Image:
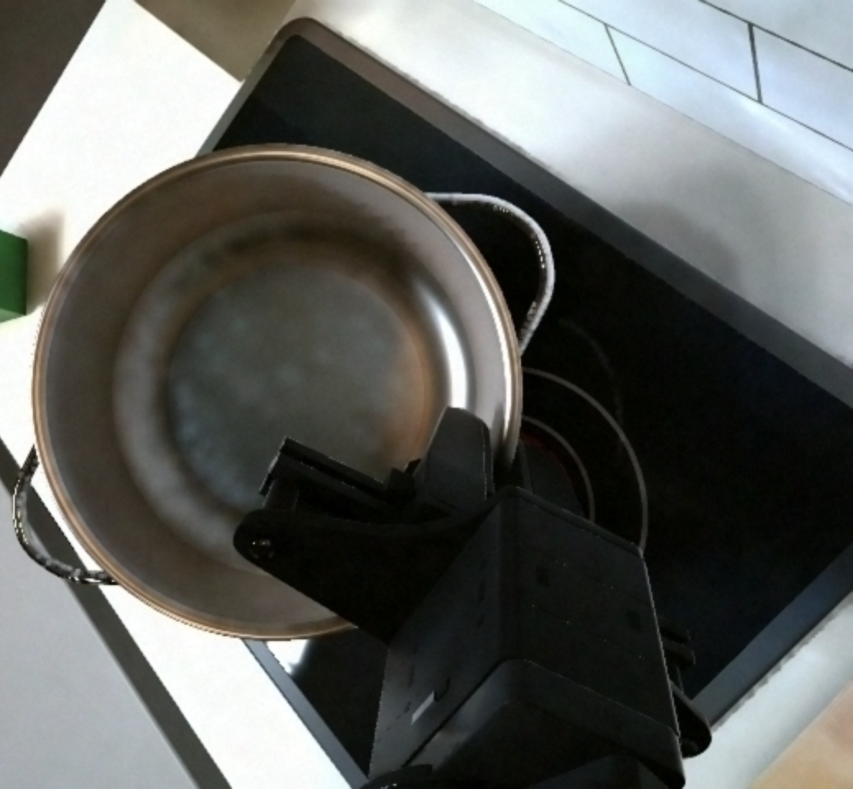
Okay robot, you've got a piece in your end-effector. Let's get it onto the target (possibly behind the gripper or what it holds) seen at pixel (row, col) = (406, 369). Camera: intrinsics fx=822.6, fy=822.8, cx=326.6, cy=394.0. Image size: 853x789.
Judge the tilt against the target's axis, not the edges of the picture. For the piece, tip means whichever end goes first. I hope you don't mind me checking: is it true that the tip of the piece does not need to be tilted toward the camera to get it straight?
No
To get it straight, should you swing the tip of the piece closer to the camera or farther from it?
closer
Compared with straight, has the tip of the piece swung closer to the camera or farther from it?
farther
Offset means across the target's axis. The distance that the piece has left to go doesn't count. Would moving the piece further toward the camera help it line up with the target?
Yes
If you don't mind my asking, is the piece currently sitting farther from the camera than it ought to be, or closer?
farther
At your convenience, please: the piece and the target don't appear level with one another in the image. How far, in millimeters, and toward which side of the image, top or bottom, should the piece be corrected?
Toward the top, 2.4 mm
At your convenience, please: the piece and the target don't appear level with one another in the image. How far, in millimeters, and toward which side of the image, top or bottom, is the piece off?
Toward the bottom, 2.4 mm
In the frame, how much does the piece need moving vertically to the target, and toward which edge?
2.4 mm, toward the top edge
